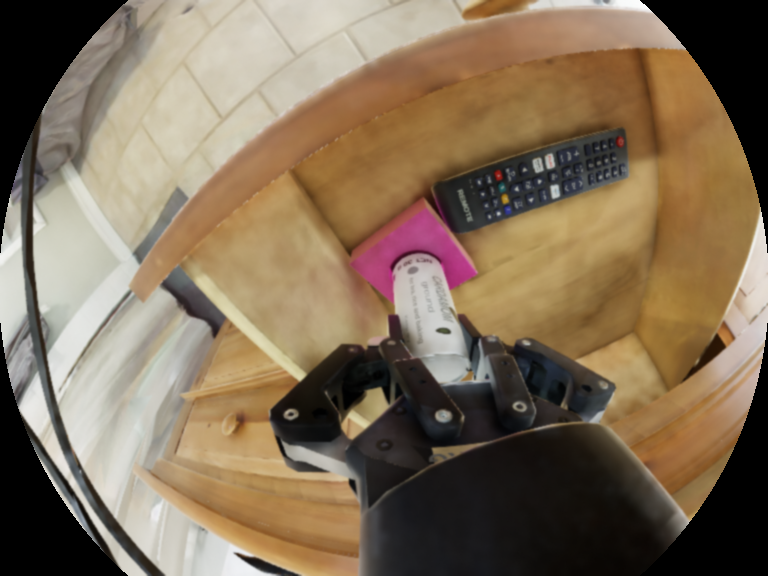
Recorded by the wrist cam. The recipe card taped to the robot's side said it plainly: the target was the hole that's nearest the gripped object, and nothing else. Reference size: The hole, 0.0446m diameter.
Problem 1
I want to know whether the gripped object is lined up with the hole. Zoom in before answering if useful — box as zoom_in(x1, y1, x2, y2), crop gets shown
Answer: zoom_in(330, 200, 510, 380)
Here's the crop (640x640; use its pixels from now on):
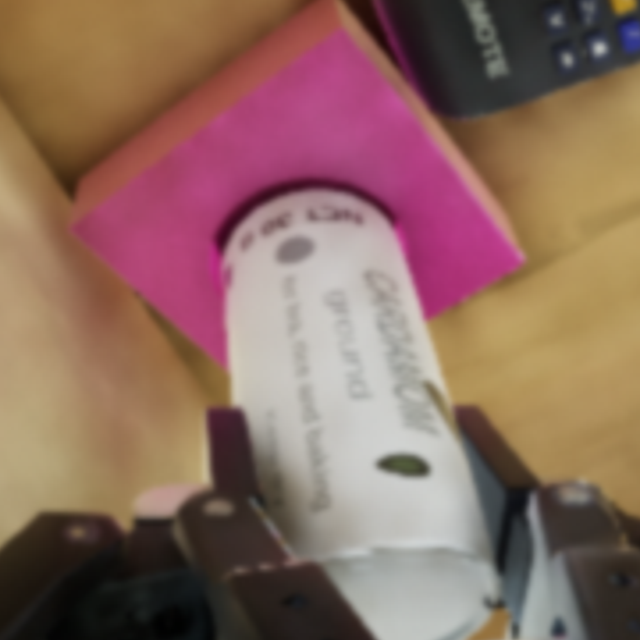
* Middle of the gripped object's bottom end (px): [311, 262]
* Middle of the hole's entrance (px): [308, 262]
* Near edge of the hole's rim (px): [298, 178]
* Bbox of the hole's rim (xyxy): [209, 178, 406, 337]
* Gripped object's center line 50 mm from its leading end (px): [344, 431]
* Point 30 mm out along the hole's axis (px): [318, 352]
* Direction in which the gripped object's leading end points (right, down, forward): [-0.03, -0.65, 0.76]
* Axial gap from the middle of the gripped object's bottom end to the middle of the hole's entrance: 2.9 mm
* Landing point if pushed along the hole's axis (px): [310, 254]
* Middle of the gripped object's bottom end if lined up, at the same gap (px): [309, 270]
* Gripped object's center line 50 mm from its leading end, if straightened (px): [328, 427]
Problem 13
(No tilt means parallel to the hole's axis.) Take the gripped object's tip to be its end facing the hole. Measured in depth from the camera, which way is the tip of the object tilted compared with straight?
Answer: Toward the camera
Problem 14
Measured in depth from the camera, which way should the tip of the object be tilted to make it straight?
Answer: Away from the camera
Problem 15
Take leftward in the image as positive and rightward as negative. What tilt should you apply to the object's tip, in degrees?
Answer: -3°
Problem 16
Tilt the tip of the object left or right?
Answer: Right
